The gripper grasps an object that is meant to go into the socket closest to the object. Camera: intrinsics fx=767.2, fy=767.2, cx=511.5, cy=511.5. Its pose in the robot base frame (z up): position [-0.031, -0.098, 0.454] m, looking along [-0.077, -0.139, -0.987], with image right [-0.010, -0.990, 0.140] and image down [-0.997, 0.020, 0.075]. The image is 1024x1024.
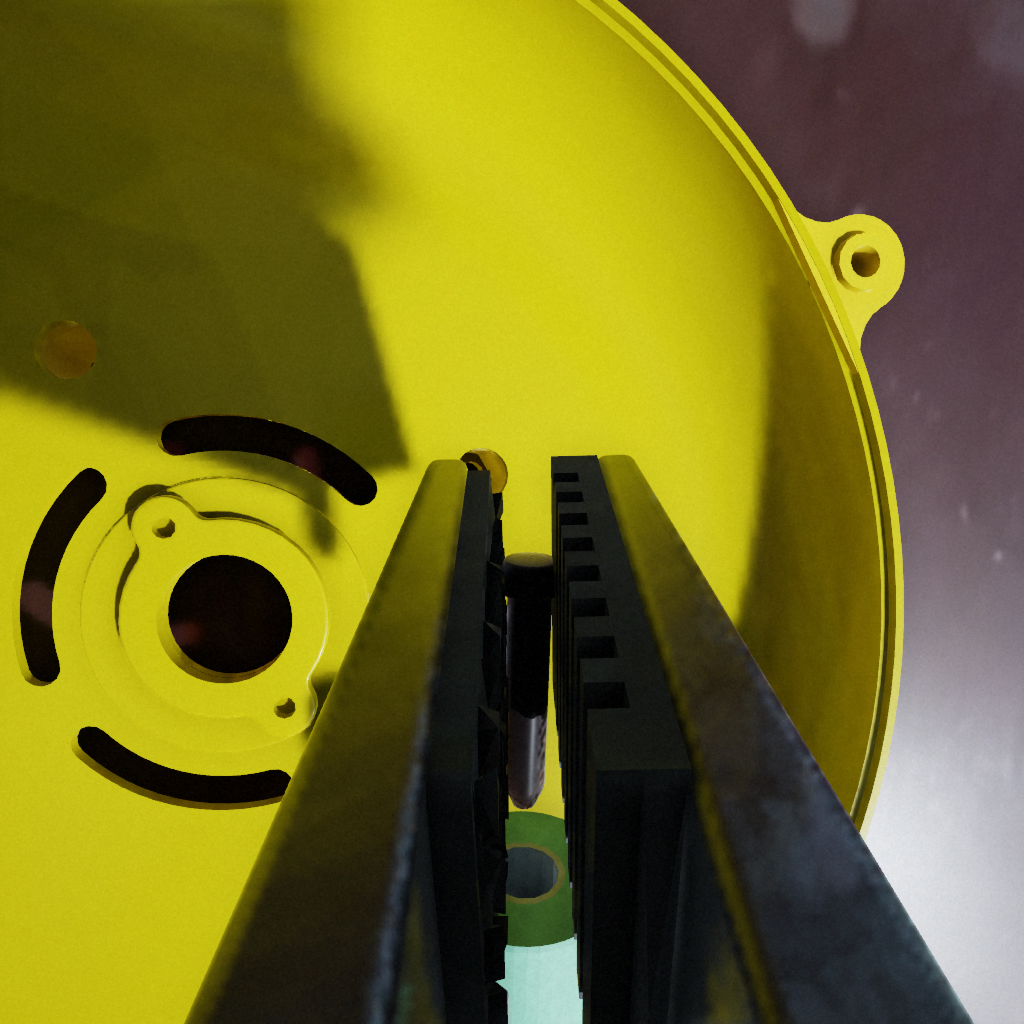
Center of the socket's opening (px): (523, 871)
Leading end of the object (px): (523, 803)
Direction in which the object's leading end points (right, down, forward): [-0.03, 0.98, 0.20]
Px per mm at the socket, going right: 9.1
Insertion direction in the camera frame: [-0.02, 0.95, 0.30]
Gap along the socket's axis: 14.2 mm
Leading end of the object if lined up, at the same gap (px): (527, 761)
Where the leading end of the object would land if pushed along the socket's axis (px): (519, 920)
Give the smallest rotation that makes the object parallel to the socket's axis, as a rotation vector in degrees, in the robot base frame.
[0, -6, 1]
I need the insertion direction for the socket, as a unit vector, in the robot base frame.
[-0.97, 0.00, -0.23]
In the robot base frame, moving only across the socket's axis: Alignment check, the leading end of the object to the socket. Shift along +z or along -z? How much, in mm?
-z, 6.3 mm
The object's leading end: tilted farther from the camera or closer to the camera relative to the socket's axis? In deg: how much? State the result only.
Closer, 6 degrees
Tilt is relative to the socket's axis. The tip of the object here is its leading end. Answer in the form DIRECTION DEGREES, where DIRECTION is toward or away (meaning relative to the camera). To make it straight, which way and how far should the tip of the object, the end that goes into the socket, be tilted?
away 6
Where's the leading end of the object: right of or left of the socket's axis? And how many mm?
Left, 0.3 mm
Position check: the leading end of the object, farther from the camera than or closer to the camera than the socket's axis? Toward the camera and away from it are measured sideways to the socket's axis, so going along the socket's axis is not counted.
Closer
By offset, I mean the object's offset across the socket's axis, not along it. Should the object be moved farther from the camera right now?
Yes
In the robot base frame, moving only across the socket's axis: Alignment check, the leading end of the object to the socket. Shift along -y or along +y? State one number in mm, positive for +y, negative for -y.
-1.4
